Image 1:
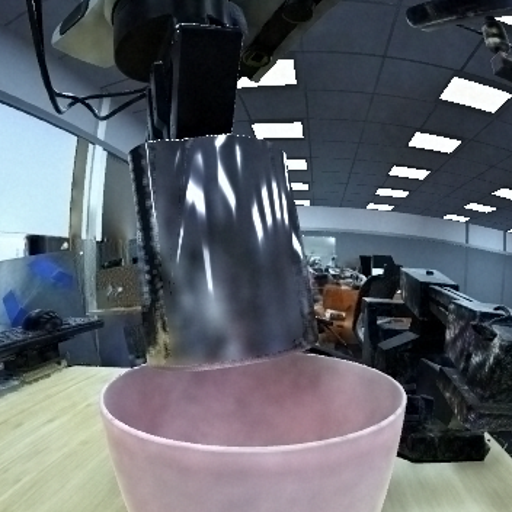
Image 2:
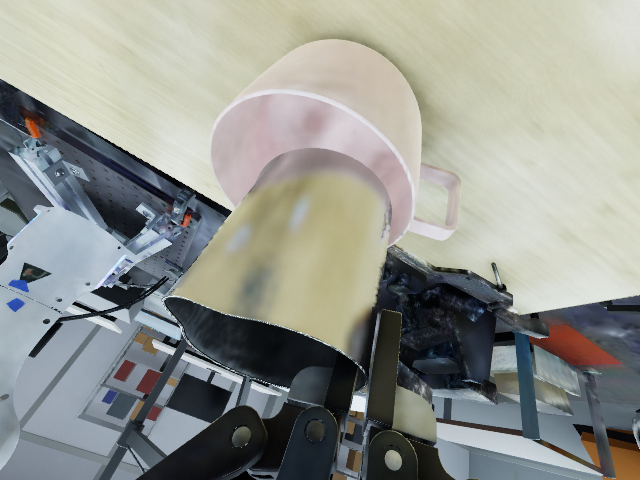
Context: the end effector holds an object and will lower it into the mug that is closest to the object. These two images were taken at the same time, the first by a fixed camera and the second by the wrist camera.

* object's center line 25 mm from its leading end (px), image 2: (311, 241)
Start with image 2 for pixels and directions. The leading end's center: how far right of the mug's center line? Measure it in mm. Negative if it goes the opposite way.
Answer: 11.0
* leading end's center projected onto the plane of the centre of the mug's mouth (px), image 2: (327, 196)
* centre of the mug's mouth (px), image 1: (252, 380)
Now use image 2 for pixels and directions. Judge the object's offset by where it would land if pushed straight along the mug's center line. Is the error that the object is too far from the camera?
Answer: No
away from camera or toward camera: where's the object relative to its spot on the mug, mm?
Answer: toward camera, 8.6 mm
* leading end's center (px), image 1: (233, 352)
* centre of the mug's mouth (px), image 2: (306, 197)
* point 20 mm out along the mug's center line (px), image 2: (293, 222)
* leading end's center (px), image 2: (322, 208)
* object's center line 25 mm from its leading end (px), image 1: (225, 296)
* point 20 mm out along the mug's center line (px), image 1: (252, 332)
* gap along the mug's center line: 9.7 mm
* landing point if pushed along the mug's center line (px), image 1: (233, 373)
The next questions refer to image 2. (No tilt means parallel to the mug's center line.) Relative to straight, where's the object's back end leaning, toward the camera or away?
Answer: It's leaning toward the camera.
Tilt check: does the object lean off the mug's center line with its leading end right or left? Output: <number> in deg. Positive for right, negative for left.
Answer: -3
